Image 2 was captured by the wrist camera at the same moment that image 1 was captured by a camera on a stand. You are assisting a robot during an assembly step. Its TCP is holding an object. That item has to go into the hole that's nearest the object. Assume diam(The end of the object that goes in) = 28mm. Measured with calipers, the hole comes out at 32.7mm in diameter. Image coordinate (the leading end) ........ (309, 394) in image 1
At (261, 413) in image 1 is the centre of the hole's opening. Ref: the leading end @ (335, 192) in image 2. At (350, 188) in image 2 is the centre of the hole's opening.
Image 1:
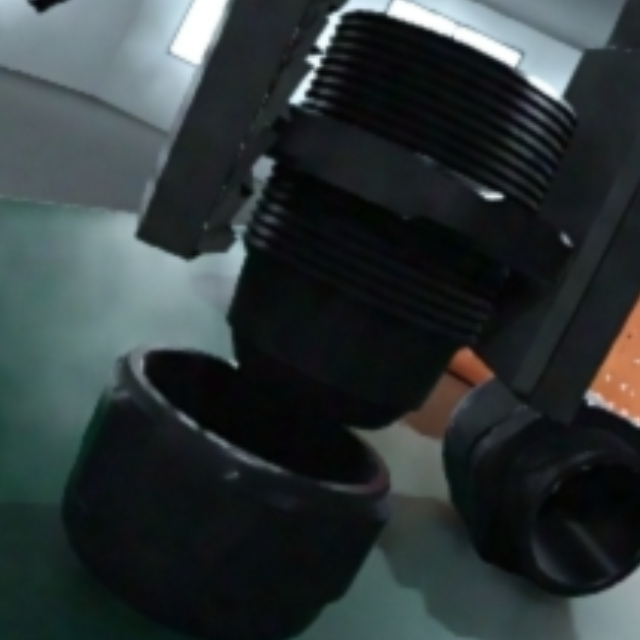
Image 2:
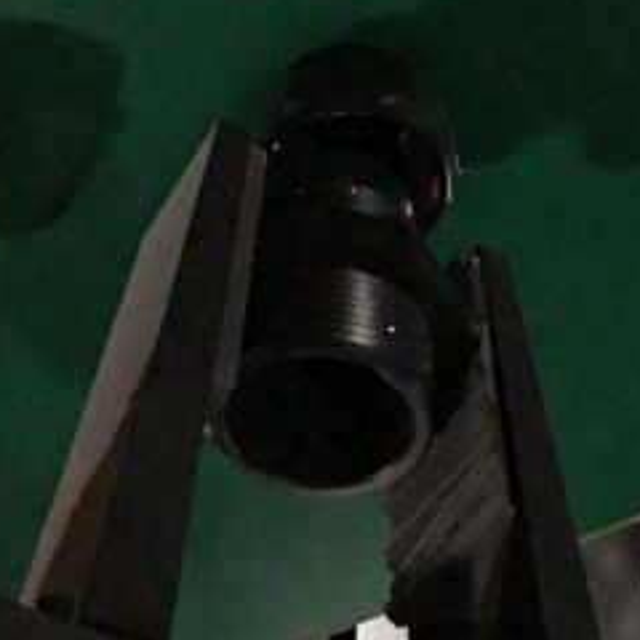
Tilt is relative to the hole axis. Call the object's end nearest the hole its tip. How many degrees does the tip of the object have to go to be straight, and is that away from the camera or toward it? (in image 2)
3.6°, away from the camera
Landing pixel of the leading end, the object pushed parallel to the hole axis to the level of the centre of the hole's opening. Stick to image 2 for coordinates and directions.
(336, 174)
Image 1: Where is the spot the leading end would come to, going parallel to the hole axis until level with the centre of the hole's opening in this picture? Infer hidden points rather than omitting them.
(291, 429)
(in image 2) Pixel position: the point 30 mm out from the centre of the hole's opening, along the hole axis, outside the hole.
(345, 312)
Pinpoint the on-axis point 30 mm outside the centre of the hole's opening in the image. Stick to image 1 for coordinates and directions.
(367, 204)
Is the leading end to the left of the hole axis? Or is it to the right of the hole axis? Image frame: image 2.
left
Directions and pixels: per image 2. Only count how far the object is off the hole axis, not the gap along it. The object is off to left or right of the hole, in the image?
Left
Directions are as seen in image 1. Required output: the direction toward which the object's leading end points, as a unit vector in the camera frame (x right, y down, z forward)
[-0.41, 0.90, 0.14]
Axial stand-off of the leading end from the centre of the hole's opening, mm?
5.3 mm
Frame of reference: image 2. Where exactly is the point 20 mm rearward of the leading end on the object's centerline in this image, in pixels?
(328, 279)
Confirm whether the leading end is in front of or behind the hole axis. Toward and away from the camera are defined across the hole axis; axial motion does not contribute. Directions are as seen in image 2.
in front
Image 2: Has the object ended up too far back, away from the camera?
No
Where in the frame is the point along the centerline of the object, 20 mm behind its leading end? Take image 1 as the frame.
(375, 250)
